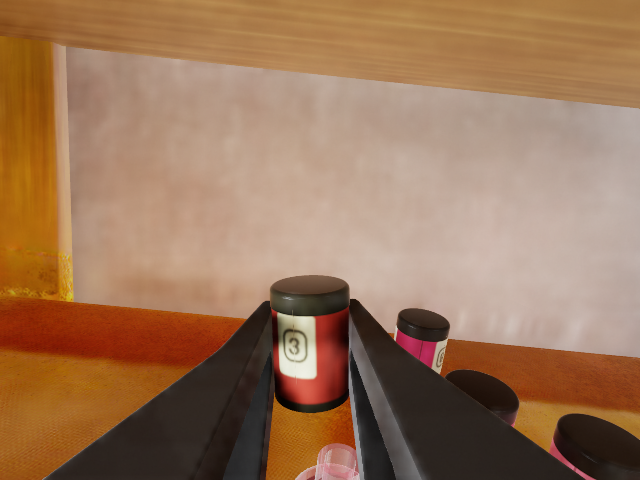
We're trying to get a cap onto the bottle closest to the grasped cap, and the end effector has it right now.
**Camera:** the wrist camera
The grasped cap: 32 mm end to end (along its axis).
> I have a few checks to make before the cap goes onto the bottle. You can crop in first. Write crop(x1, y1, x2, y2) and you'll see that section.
crop(120, 170, 430, 480)
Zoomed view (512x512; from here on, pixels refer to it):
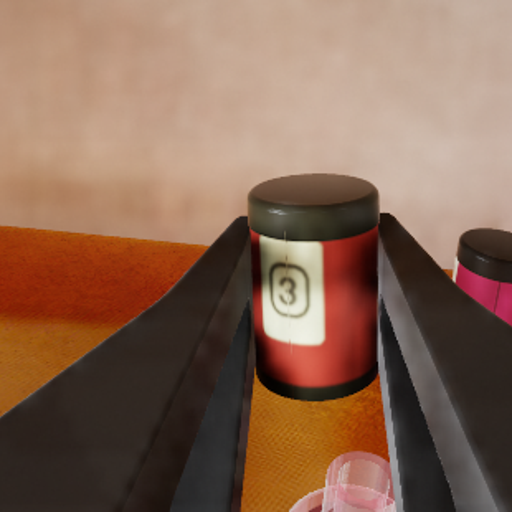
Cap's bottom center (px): (317, 364)
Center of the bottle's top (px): (363, 478)
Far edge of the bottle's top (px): (366, 451)
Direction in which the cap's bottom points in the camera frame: [0.02, 0.99, 0.16]
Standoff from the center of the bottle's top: 18.2 mm
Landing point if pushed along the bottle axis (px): (306, 453)
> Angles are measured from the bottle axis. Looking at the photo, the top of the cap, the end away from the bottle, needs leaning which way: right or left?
right
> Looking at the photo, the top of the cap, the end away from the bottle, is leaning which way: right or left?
left
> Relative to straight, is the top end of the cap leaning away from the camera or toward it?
It leans 3 degrees away from the camera.
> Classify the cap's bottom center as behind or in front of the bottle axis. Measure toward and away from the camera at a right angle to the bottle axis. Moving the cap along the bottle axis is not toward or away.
Behind
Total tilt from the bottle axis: 9°
